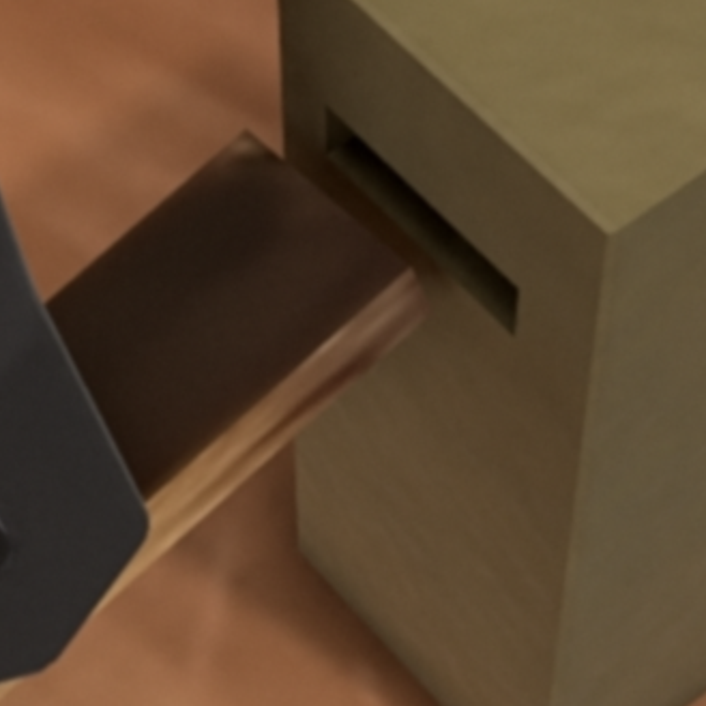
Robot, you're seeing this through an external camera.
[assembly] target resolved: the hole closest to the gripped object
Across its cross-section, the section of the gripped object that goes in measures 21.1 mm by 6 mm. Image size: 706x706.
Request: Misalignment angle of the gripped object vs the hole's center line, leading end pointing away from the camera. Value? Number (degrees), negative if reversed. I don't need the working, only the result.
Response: -8

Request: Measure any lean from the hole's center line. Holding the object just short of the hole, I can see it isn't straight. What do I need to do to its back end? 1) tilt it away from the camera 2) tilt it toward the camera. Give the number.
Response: 2

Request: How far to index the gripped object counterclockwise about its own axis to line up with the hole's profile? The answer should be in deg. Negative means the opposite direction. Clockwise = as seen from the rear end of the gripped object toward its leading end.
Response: -12

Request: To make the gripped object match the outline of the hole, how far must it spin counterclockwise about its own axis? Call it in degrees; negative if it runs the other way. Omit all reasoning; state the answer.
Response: -12

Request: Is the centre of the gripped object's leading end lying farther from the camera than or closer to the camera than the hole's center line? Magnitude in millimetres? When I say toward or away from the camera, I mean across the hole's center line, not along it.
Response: 6 mm farther

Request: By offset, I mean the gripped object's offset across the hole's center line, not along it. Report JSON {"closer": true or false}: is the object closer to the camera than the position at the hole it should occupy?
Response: {"closer": false}

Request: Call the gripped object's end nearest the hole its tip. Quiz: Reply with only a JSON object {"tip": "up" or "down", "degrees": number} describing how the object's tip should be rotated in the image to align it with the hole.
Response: {"tip": "down", "degrees": 7}

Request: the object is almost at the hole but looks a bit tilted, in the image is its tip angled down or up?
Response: its tip is angled up.
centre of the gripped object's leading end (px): (340, 215)
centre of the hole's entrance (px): (418, 219)
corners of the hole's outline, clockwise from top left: (325, 103), (519, 288), (515, 338), (326, 155)
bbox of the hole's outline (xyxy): [325, 103, 519, 338]
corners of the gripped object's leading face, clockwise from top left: (246, 128), (416, 261), (438, 307), (269, 173)
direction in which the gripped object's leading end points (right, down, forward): [0.76, -0.65, 0.04]
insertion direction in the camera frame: [0.82, -0.54, 0.18]
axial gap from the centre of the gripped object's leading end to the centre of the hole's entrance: 3 mm
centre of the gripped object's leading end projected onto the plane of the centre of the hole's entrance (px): (367, 197)
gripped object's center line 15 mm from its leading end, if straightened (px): (183, 320)
